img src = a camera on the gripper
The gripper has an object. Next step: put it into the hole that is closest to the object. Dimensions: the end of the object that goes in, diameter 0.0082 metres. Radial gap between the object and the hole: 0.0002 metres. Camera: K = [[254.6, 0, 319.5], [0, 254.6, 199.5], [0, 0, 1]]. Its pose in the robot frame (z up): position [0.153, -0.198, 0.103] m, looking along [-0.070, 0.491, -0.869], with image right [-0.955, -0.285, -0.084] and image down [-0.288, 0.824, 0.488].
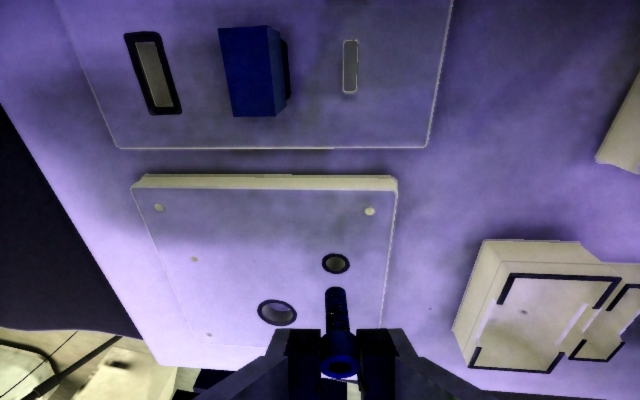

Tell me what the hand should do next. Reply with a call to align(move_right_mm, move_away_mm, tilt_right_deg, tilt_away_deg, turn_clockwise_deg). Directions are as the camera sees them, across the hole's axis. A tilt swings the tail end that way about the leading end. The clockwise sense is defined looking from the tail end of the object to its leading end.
align(-0.4, 2.0, -5, 0, 0)

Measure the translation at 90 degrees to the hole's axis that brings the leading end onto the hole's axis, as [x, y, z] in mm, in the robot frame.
[-0.2, 2.0, 0.0]

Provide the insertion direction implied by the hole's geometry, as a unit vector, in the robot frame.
[0.00, 0.00, -1.00]

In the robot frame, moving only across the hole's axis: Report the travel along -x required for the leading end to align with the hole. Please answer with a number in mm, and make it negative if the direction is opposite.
0.2

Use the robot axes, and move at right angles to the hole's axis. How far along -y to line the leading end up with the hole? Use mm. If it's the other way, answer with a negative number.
-2.0
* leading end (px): (335, 292)
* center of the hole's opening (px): (335, 264)
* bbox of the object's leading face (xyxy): [324, 285, 345, 299]
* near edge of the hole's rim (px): (335, 256)
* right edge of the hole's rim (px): (345, 264)
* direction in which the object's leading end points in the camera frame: [0.00, -0.49, 0.87]

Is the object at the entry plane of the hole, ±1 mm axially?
no
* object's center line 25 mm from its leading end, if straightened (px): (332, 357)
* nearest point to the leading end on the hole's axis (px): (334, 296)
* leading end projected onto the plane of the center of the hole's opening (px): (336, 260)
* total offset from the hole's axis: 2.0 mm
